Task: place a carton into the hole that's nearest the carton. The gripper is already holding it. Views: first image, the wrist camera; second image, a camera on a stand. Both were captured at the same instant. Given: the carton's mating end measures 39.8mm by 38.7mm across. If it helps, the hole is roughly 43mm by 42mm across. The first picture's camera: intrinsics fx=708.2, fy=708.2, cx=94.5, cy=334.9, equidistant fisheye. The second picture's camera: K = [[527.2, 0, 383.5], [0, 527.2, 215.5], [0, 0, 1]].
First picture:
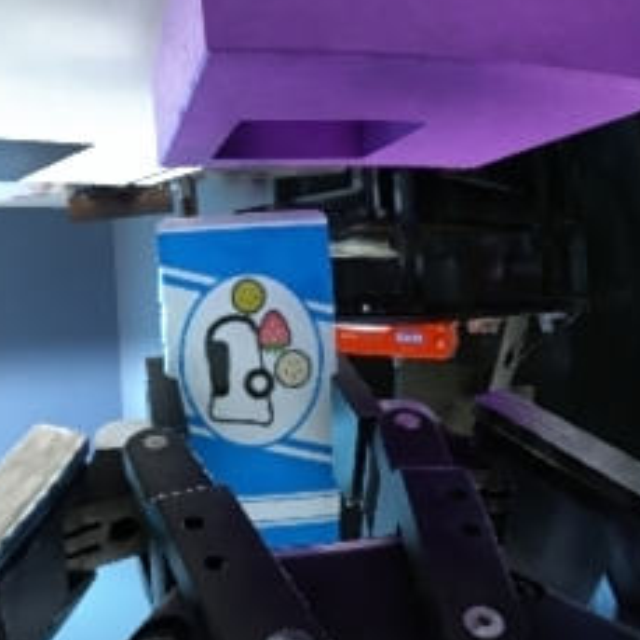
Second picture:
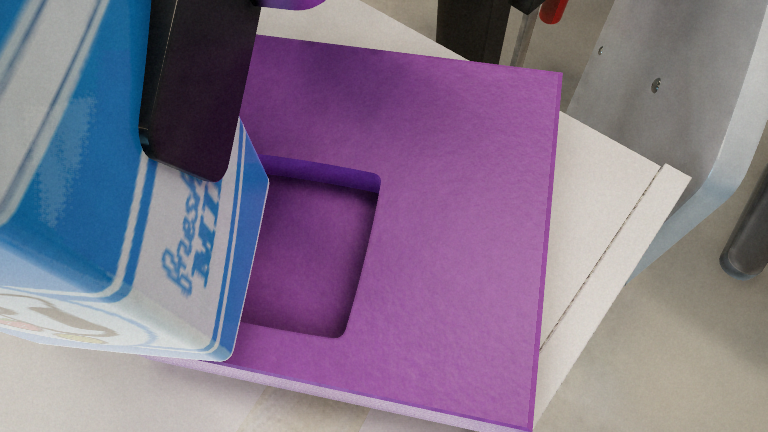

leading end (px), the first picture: [235, 221]
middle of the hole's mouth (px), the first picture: [312, 141]
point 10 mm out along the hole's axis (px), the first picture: [315, 184]
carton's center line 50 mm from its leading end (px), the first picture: [248, 424]
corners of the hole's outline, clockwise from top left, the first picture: [241, 118], [433, 122], [363, 159], [209, 160]
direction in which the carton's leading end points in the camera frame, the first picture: [-0.08, -1.00, -0.06]
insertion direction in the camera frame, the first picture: [-0.05, -1.00, -0.05]
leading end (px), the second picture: [163, 257]
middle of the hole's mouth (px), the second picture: [280, 236]
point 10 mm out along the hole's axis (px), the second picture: [270, 218]
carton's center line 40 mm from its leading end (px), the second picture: [40, 153]
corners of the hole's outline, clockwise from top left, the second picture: [227, 148], [385, 173], [344, 343], [165, 306]
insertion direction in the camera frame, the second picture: [0.05, 0.43, 0.90]
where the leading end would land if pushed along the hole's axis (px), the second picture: [193, 283]
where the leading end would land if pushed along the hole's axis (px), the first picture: [230, 155]

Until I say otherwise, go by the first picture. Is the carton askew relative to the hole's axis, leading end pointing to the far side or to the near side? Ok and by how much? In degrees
near side, 1°

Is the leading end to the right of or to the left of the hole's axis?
left

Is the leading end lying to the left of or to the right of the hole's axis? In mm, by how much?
left, 19.7 mm

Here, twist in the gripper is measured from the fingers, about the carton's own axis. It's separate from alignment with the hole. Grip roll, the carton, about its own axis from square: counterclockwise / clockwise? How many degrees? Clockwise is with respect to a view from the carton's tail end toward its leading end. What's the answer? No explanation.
counterclockwise, 5°

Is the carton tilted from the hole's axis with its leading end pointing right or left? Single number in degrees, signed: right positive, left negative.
-1

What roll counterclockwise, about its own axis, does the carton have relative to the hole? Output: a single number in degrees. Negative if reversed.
+6

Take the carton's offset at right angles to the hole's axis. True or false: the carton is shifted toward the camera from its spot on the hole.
False

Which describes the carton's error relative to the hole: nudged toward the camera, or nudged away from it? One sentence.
It's nudged away from the camera.

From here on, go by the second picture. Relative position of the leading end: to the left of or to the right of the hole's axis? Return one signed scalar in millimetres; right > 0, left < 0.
-19.2

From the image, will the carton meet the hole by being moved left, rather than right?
No
